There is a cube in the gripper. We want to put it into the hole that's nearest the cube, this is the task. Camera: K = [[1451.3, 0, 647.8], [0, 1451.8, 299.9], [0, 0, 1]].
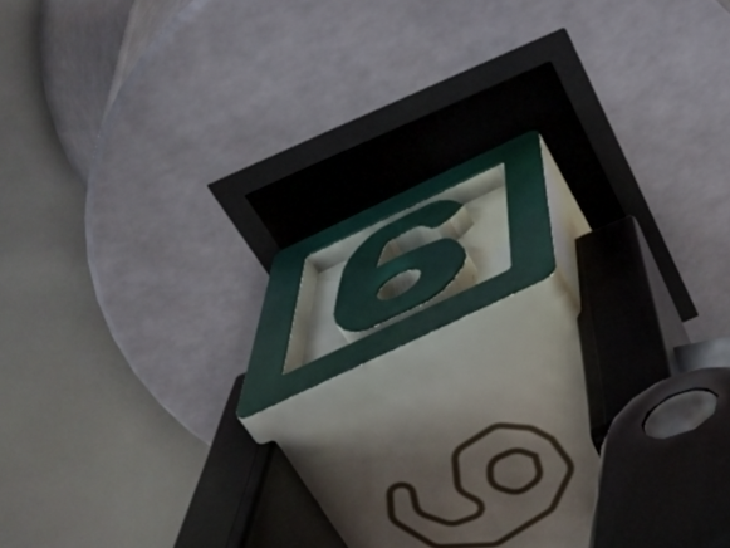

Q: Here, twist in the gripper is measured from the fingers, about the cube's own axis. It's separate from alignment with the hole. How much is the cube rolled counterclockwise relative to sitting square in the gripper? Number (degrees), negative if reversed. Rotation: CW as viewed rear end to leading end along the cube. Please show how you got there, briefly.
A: Across its leading end, its midline runs from (348, 365) to (602, 248)
Square in the fingers, that would run from (345, 361) to (605, 252)
So it's rolled about 2° counterclockwise
So: 2
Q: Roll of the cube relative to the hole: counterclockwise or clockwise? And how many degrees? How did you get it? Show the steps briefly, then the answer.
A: Across its leading end, its midline runs from (348, 365) to (602, 248)
Matched to the hole, that would run from (345, 361) to (605, 252)
So it's rolled about 2° counterclockwise
So: 2 degrees counterclockwise
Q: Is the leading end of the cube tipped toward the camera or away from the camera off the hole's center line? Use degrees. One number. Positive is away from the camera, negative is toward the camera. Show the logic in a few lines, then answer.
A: If it were straight, the cube would be seen about 36° from end-on
It's seen about 29° from end-on
Its rear end leans 36 - 29 = 7° toward the camera, so its leading end points away from the camera
So: 7
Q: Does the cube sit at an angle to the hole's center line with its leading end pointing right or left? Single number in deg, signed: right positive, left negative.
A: 3
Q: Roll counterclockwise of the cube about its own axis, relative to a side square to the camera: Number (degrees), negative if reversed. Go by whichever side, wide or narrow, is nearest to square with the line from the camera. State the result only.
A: 26
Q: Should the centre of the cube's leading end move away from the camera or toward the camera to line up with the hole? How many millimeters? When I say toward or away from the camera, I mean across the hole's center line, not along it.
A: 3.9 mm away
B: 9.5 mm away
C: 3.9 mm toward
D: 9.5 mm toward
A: C
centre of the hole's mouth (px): (468, 254)
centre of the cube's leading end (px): (474, 307)
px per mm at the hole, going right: 9.6
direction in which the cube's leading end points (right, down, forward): [-0.12, -0.49, 0.86]
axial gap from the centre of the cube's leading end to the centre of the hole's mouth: 3.9 mm
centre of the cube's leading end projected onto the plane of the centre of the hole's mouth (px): (471, 285)
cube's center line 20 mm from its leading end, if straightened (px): (491, 433)
